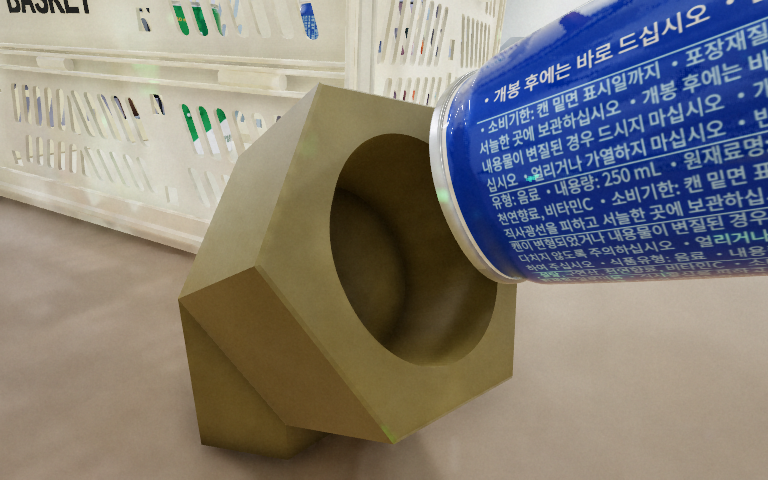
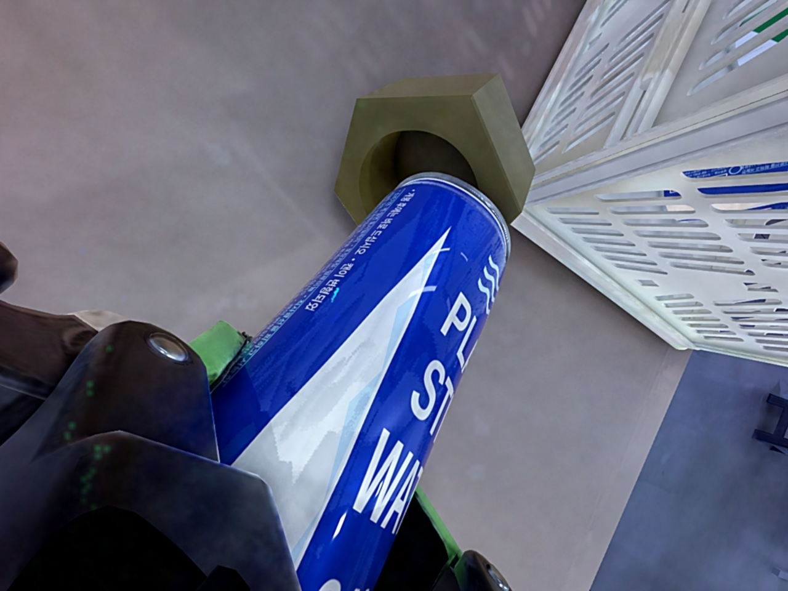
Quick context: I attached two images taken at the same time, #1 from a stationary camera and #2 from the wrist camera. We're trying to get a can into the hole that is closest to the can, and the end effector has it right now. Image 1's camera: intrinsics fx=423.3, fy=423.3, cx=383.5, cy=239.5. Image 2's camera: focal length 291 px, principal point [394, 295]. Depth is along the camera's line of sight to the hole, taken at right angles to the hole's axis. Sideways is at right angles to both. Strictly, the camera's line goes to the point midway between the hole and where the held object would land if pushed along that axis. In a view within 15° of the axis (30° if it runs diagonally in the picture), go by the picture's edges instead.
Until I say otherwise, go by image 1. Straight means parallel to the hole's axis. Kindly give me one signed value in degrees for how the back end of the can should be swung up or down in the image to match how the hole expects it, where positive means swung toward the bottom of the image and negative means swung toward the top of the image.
-7°
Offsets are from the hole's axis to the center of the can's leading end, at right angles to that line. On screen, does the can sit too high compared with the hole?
Yes
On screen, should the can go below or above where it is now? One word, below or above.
below
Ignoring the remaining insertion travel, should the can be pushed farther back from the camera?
No.
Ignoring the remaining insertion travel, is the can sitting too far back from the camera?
Yes.
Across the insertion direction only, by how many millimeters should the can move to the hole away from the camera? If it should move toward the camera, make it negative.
-16 mm
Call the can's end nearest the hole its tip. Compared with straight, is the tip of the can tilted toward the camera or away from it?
The tip is tilted 2° toward the camera.
